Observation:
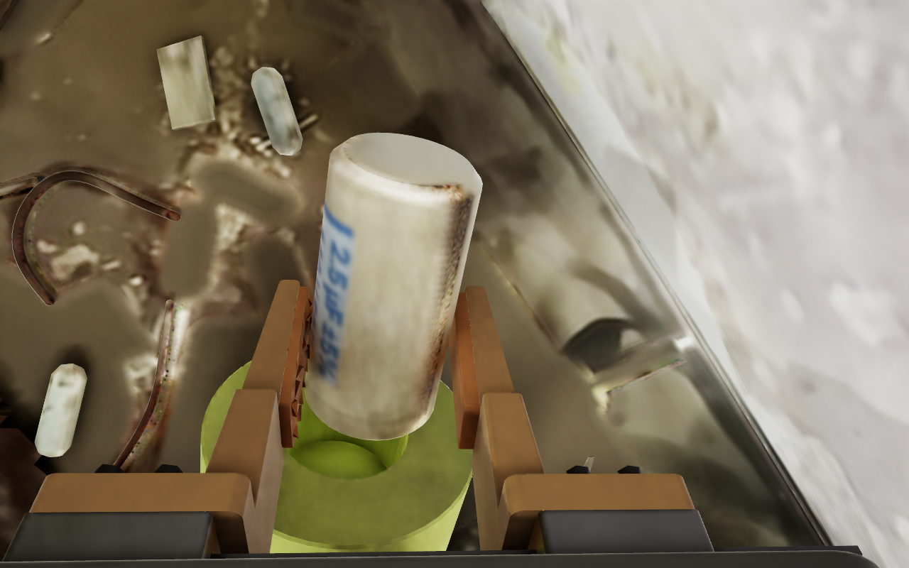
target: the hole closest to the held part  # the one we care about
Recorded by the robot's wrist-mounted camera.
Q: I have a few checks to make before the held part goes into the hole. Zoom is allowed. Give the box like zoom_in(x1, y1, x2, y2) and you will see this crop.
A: zoom_in(50, 28, 590, 568)
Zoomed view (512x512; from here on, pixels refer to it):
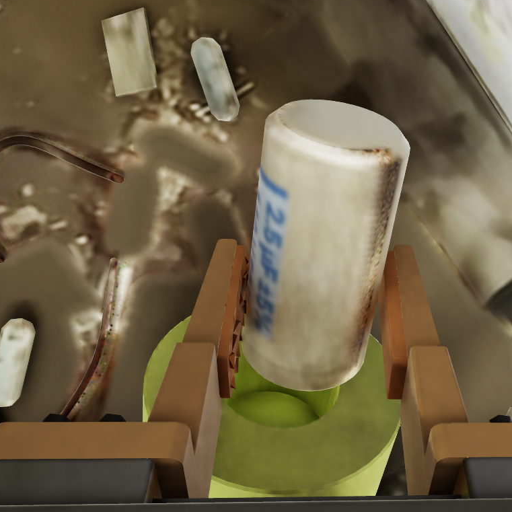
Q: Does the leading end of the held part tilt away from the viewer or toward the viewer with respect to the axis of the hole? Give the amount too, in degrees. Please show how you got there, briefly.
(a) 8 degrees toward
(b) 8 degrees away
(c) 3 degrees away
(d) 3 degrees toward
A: Leading end at (303, 349)
50 mm back along its center line: (338, 164)
If it were straight, that would be at (339, 170)
The difference has a component of 6.7 px away from the viewer
At about 2.32 px/mm, that's 6.7 / 2.32 = 2.9 mm
Its rear end leans asin(2.9 / 50) = 3° that way, so its leading end points toward the viewer
=> d
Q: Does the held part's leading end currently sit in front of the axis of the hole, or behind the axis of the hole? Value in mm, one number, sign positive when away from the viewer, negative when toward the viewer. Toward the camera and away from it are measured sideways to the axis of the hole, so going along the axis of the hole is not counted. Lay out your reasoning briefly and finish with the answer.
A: Leading end at (303, 349), hole at (279, 378)
Gap along the axis ≈ 17.4 mm
Pushed straight in, it lands at (293, 397)
Its miss has a component of 16.3 px toward the viewer
Scale that way ≈ 2.91 px/mm
Offset = 16.3 / 2.91 = 5.6 mm
=> -5.6
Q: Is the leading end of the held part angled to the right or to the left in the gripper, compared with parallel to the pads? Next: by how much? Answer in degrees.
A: left, 7 degrees
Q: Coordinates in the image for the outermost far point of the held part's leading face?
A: (309, 311)
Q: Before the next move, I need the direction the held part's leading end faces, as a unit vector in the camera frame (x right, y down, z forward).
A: [-0.21, 0.84, 0.50]
